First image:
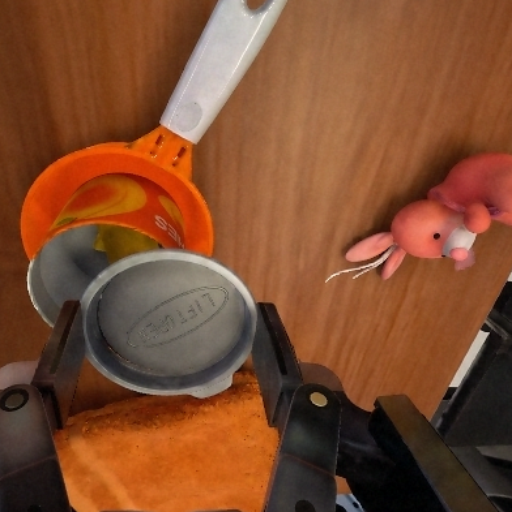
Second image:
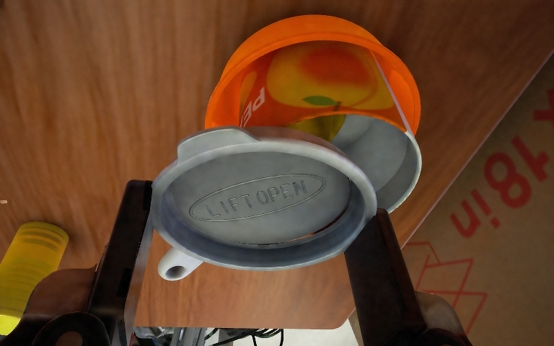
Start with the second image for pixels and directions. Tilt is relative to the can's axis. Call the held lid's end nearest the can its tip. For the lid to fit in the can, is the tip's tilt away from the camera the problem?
No

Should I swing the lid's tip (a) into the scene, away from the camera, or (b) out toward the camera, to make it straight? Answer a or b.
a

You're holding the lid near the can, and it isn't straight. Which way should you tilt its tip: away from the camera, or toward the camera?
away

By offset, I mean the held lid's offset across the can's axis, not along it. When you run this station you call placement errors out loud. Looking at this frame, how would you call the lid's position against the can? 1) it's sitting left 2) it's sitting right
1

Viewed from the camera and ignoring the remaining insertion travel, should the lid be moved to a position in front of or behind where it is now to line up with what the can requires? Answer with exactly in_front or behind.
behind
